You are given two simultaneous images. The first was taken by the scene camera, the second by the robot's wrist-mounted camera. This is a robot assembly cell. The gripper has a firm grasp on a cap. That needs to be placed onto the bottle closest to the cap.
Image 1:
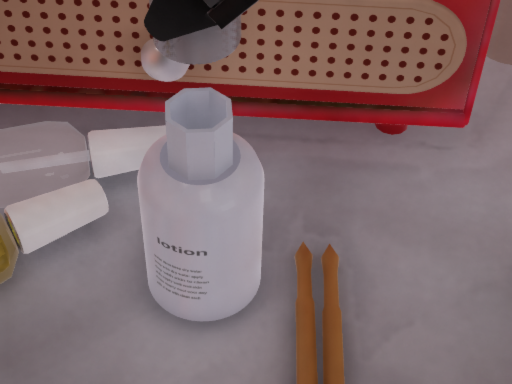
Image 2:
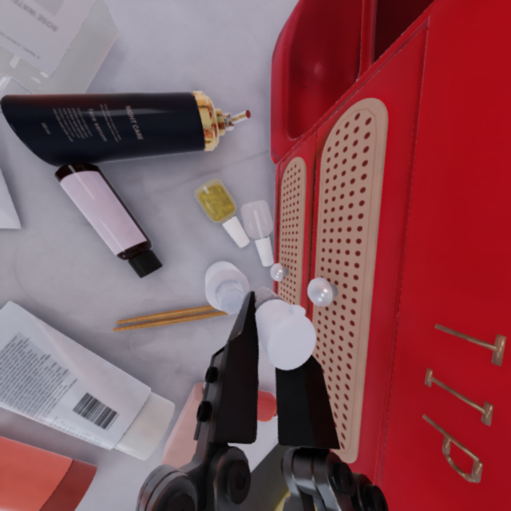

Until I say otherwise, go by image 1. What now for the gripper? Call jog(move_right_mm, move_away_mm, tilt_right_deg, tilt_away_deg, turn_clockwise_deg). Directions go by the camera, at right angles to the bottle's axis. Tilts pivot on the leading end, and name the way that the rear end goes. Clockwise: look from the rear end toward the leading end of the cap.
jog(-0.3, -15.3, 1, 0, 0)

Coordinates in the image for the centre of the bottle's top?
[198, 109]

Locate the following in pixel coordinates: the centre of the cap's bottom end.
[197, 38]

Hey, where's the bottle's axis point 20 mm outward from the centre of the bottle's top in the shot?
[196, 52]

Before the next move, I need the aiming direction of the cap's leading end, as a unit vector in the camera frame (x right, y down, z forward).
[0.00, 0.69, 0.73]

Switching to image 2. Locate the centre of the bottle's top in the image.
[233, 301]

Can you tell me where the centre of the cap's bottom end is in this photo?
[258, 304]

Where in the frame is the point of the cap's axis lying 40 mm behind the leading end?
[287, 337]

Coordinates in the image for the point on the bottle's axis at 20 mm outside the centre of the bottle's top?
[238, 313]

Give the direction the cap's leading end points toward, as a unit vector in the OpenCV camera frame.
[-0.30, -0.08, 0.95]

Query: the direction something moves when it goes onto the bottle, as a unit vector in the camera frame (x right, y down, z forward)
[-0.30, -0.10, 0.95]

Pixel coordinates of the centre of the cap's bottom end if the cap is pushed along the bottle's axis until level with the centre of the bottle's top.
[253, 297]

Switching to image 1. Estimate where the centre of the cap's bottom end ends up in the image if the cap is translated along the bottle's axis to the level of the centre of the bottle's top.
[198, 74]

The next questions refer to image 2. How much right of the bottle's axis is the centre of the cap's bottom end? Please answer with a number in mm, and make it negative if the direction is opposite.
+15.2
